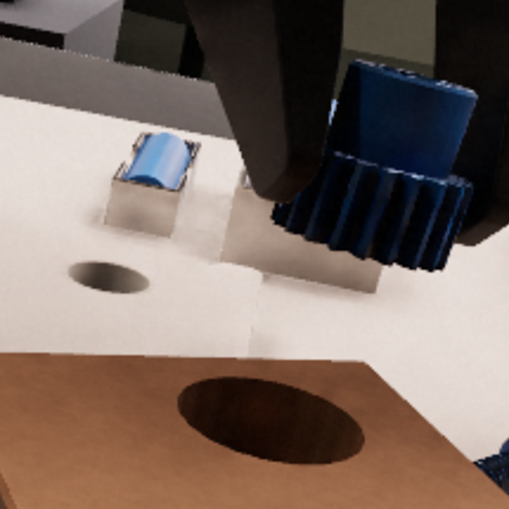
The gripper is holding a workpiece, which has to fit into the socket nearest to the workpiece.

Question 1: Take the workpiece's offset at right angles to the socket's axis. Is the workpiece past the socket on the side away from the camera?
Yes
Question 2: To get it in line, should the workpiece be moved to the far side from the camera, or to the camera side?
To the camera side, 4.7 mm.
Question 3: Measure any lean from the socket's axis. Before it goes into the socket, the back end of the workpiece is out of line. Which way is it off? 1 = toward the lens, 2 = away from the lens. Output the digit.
2
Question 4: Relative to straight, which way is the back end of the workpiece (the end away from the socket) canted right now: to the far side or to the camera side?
Far side
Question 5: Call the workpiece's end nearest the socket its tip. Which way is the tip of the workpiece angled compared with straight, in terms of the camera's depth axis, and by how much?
Toward the camera, 7°
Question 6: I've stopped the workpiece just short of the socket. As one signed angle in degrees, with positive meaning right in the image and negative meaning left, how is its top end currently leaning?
4°
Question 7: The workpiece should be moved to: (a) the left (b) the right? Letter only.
a
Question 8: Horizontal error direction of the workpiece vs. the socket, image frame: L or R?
R
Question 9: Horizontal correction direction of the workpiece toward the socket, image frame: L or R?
L
